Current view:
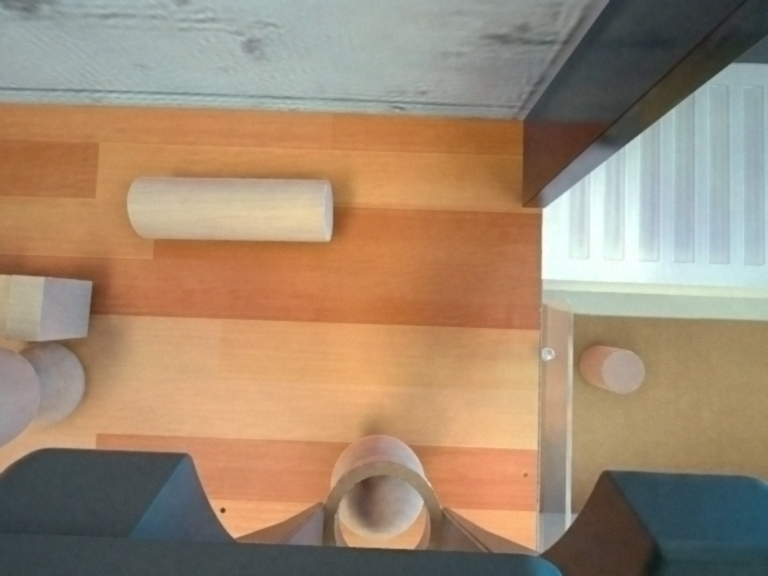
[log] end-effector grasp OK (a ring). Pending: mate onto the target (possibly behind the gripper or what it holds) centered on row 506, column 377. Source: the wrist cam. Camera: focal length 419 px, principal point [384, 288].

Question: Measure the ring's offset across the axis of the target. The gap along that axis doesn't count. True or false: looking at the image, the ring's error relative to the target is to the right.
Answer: True

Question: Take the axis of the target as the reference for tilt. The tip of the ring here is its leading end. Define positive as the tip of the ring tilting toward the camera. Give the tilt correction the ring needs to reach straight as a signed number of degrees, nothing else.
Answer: 12

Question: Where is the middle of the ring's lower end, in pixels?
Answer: [382, 514]

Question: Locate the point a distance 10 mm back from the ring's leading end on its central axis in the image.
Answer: [382, 522]

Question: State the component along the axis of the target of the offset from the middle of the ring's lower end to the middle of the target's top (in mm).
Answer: 6.9

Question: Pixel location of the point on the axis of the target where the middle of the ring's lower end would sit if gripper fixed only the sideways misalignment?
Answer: [376, 515]

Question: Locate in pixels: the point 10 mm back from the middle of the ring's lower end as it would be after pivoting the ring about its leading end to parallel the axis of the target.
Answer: [382, 528]

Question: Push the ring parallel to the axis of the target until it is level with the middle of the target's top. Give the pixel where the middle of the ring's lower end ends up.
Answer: [382, 505]
